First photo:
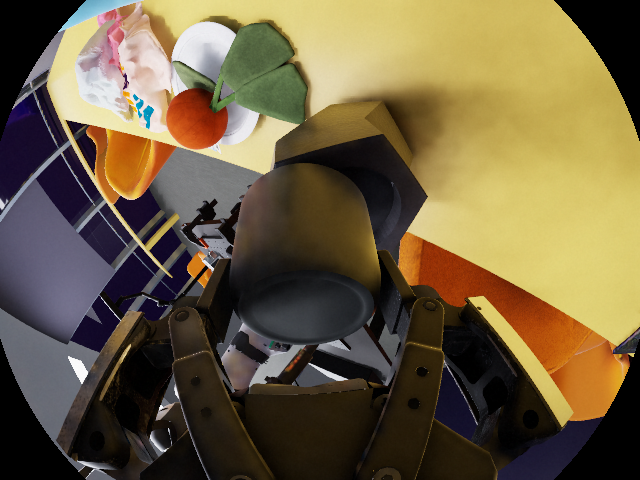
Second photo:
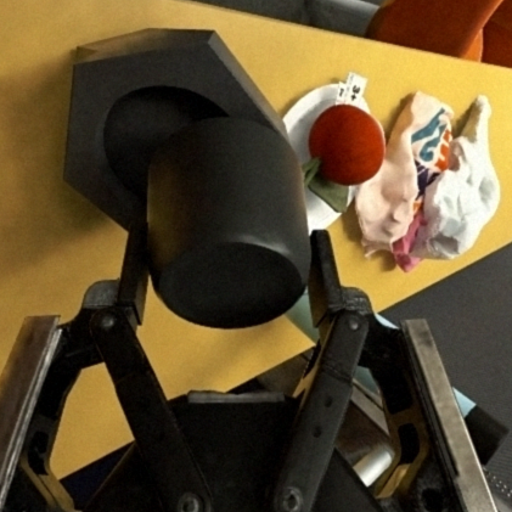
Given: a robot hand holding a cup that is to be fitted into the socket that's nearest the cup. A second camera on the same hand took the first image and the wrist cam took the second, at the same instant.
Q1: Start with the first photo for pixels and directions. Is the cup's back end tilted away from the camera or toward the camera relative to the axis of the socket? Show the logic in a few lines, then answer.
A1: If it were straight, the cup would be seen about 40° from end-on
It's seen about 34° from end-on
Its back end leans 40 - 34 = 6° toward the camera, so its leading end points away from the camera
Answer: Toward

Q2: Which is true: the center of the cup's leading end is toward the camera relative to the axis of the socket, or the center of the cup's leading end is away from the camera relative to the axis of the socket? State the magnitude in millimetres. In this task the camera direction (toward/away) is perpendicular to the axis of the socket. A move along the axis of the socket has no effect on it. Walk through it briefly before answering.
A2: The first photo: leading end at (304, 223), socket at (346, 219)
The second photo: leading end at (226, 187), socket at (173, 163)
Let g be the gap along the axis, d the offset away from the first photo's camera, and s the offset to the right in the first photo
s ≈ -27.4 mm
In the first photo it looks -6.8 mm out along the axis: 0.67 g + 0.74 d + 0.1 s = -6.8
In the second photo it looks 0.4 mm out along the axis: 0.46 g - 0.74 d + 0.48 s = 0.4
Solving: g = 8.4 mm, d = -13.1 mm
Answer: 13.1 mm toward

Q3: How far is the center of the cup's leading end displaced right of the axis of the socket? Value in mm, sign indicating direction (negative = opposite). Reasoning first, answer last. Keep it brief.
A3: Leading end at (304, 223), socket at (346, 219)
Gap along the axis ≈ 8.2 mm
Pushed straight in, it lands at (302, 215)
Its miss has a component of 41.0 px left
Scale that way ≈ 1.49 px/mm
Offset = 41.0 / 1.49 = 27.5 mm
Answer: -27.5

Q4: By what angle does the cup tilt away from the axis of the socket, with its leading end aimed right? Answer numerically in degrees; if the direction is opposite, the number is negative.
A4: +2
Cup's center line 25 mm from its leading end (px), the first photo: (305, 248)
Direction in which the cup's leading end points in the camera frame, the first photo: [-0.08, -0.62, 0.78]
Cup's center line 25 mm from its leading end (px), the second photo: (227, 217)
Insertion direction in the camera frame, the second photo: [0.01, -0.58, 0.81]
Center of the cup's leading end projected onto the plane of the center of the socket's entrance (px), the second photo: (227, 179)

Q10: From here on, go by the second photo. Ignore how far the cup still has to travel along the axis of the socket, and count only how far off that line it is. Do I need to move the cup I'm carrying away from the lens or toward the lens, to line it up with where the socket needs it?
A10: I need to move it toward the lens.

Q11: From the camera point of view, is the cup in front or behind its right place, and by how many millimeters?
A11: Behind, 1.3 mm
